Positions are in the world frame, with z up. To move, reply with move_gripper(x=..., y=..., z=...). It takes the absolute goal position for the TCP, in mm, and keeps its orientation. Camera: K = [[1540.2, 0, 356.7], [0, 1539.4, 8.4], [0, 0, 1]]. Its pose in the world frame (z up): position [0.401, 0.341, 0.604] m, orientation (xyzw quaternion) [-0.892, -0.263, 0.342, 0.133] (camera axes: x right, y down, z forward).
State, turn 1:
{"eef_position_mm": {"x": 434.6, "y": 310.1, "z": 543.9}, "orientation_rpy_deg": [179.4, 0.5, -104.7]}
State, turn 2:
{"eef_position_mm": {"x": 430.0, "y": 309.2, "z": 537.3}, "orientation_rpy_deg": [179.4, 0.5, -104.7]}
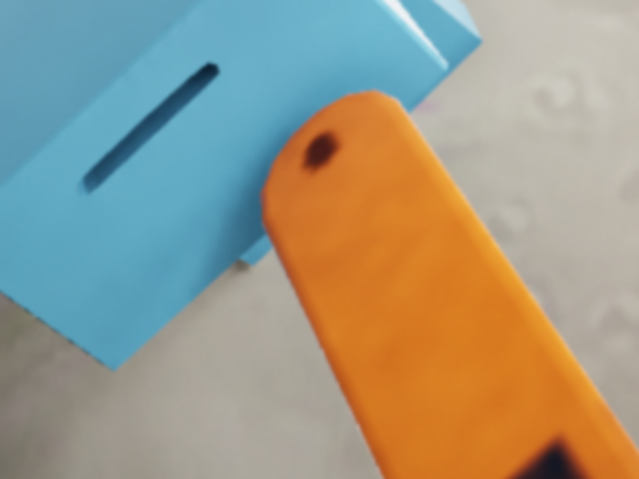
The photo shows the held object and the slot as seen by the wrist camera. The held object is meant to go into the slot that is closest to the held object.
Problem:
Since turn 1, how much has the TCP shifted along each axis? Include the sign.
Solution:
{"x": -4.6, "y": -0.9, "z": -6.6}
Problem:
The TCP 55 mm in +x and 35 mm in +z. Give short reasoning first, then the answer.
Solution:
Now at {"x": 430.0, "y": 309.2, "z": 537.3}
Move by {"x": 55.0, "y": 0.0, "z": 35.0}
x: 430.0 + 55.0 = 485.0
y: 309.2 + 0.0 = 309.2
z: 537.3 + 35.0 = 572.3
So: move_gripper(x=485.0, y=309.2, z=572.3)
